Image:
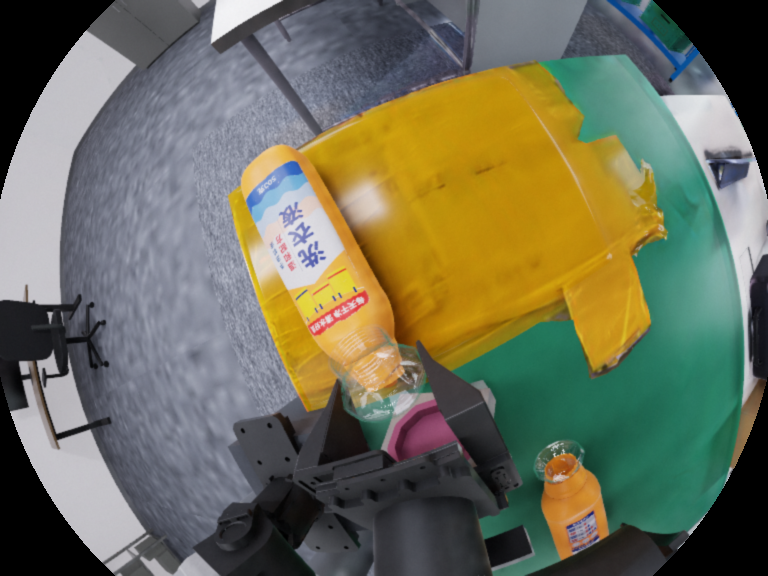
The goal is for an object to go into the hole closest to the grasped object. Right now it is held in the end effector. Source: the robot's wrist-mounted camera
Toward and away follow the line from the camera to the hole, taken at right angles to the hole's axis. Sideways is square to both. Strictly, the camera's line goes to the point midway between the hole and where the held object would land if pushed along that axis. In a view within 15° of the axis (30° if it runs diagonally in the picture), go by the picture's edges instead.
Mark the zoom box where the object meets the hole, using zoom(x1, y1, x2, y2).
zoom(290, 290, 520, 520)
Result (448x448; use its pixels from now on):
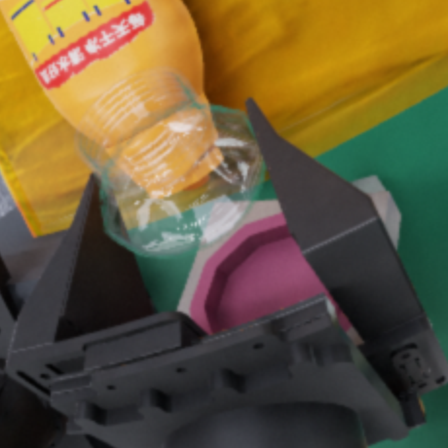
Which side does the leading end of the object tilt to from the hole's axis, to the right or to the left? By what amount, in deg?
3° left
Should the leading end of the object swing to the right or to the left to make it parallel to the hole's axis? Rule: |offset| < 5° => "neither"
neither
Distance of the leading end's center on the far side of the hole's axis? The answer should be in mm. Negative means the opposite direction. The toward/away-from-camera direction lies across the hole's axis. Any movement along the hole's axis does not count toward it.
+13.6
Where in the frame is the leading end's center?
(189, 188)
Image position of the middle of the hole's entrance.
(273, 290)
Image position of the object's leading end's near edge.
(234, 232)
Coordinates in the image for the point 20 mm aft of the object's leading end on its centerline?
(162, 155)
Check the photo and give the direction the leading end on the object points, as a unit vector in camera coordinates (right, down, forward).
[0.47, 0.78, 0.41]
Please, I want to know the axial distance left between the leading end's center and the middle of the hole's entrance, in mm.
65.1
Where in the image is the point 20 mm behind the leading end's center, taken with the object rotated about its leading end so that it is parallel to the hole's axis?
(159, 157)
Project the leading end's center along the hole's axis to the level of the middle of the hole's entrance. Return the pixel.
(264, 263)
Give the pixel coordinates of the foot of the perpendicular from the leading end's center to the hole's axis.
(195, 218)
